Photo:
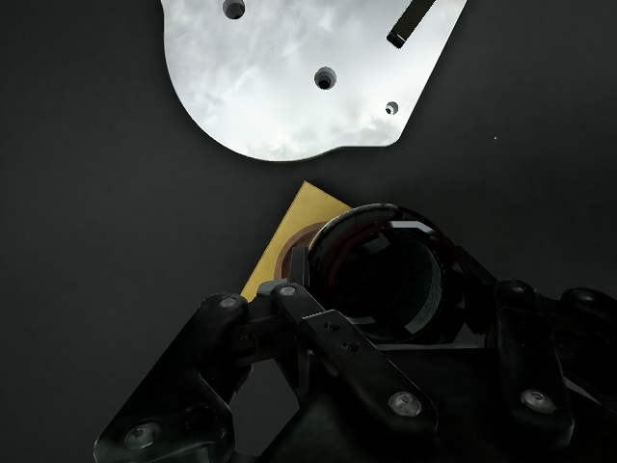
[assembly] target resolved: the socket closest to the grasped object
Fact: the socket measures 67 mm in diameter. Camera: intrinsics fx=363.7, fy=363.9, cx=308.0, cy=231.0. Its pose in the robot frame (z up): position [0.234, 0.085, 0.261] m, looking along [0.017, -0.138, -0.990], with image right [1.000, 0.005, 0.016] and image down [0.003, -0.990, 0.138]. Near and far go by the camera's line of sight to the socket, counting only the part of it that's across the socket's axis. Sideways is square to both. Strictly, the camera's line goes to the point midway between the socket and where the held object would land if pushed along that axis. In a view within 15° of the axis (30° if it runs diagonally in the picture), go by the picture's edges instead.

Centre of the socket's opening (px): [331, 277]
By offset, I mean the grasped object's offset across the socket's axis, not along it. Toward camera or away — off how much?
3.6 mm toward the camera.
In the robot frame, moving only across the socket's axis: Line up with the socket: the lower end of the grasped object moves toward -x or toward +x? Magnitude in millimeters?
13.9 mm -x
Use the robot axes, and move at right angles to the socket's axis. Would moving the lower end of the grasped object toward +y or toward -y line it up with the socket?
-y
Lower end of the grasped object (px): [353, 264]
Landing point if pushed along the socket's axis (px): [352, 262]
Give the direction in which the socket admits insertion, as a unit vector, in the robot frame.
[0.00, 0.00, -1.00]
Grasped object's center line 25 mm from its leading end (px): [359, 267]
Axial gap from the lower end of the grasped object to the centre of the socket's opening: 4.7 mm
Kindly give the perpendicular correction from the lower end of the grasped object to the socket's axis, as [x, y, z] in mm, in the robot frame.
[-13.9, -10.2, 0.0]
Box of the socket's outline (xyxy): [280, 227, 381, 326]
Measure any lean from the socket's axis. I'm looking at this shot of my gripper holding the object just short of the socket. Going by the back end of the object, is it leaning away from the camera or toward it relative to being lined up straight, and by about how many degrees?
Toward the camera, 8°
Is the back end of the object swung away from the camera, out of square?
No
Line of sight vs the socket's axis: 16 deg
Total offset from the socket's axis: 17.2 mm
